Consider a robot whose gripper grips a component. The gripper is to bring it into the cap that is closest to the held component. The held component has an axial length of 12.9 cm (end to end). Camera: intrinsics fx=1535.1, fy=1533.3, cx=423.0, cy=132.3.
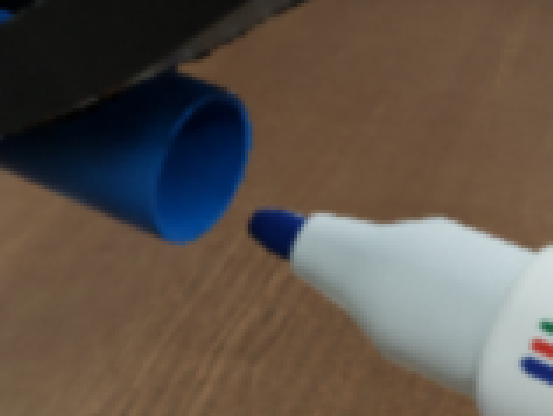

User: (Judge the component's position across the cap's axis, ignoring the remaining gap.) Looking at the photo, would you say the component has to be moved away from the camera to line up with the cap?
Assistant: Yes
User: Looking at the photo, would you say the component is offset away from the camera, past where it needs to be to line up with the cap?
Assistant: No
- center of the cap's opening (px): (202, 167)
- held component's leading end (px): (250, 219)
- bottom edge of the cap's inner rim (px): (175, 234)
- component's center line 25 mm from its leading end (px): (494, 321)
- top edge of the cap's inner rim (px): (230, 101)
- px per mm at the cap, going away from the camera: 5.7
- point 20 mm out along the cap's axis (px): (381, 238)
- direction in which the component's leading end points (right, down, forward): [-0.85, -0.31, 0.42]
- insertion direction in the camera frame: [-0.85, -0.30, 0.42]
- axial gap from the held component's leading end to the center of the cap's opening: 9 mm
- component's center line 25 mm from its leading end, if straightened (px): (495, 319)
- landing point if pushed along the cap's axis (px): (171, 187)
